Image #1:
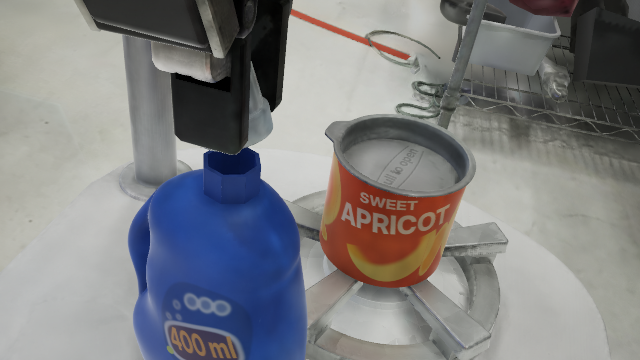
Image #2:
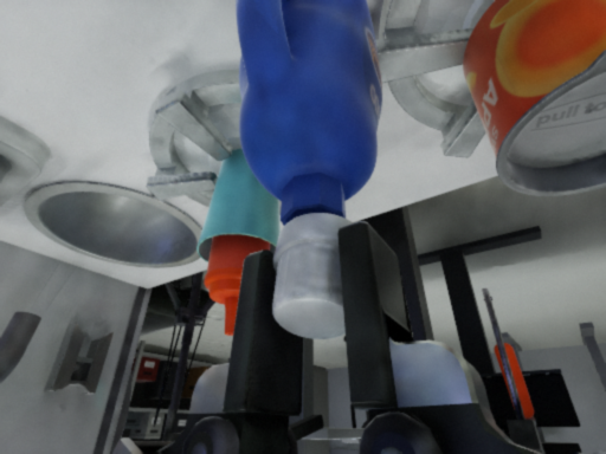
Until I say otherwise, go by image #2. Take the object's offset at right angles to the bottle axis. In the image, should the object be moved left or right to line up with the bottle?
Left
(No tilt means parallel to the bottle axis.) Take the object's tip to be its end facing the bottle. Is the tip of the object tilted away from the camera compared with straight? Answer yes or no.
yes
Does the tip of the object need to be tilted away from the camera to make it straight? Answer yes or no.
no
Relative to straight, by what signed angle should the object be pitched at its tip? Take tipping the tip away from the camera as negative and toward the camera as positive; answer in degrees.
+16°
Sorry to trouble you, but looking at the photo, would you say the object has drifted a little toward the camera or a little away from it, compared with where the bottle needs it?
toward
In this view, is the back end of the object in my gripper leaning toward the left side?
Yes
